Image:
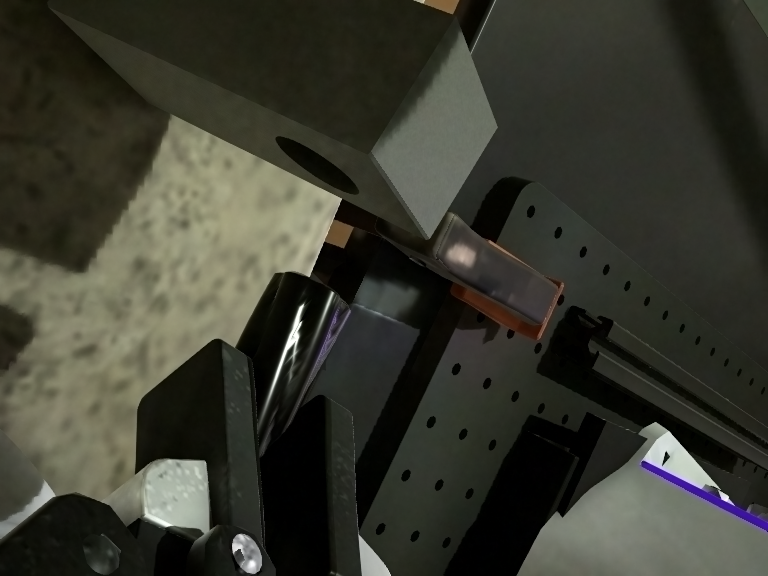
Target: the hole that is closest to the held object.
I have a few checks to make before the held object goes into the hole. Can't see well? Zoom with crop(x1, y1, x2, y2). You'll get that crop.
crop(210, 120, 580, 490)
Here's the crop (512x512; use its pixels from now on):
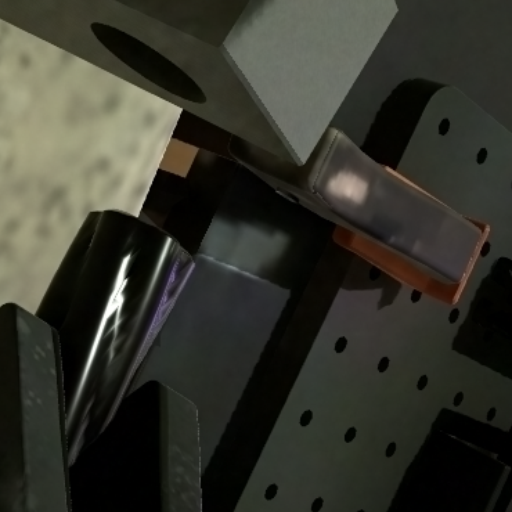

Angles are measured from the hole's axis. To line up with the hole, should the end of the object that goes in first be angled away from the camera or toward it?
toward

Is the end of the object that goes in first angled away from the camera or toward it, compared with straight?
away

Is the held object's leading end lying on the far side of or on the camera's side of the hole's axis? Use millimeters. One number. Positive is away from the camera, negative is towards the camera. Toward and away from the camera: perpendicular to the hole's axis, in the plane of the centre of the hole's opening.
2.0

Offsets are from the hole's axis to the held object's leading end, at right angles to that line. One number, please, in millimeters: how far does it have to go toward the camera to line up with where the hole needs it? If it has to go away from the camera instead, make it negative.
+2.0 mm

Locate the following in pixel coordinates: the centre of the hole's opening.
[148, 64]

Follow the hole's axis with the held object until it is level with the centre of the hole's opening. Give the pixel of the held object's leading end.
[220, 113]

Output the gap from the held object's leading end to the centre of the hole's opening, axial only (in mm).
19.2 mm

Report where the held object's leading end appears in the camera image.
[144, 234]

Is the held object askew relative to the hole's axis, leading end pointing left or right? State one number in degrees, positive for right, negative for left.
-3

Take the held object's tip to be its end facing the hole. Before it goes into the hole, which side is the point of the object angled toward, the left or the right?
It's angled toward the left.

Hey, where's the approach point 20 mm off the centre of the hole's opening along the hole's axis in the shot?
[67, 192]

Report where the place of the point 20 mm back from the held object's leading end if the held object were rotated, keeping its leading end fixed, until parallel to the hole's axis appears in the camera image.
[63, 364]

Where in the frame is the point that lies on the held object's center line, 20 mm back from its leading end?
[73, 368]

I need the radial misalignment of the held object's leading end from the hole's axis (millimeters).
11.6 mm
